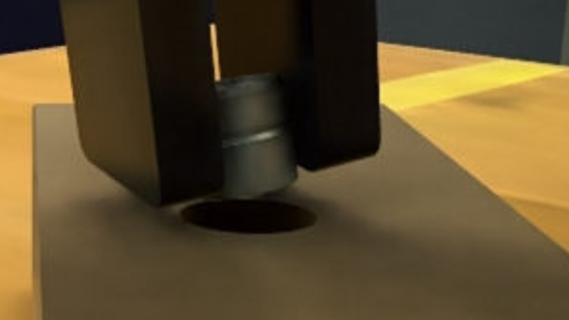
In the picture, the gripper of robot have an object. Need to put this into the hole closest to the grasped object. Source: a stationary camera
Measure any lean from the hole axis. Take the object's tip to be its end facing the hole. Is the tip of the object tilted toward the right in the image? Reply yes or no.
yes

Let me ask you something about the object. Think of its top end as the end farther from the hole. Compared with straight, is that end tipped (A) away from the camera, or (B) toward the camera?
A
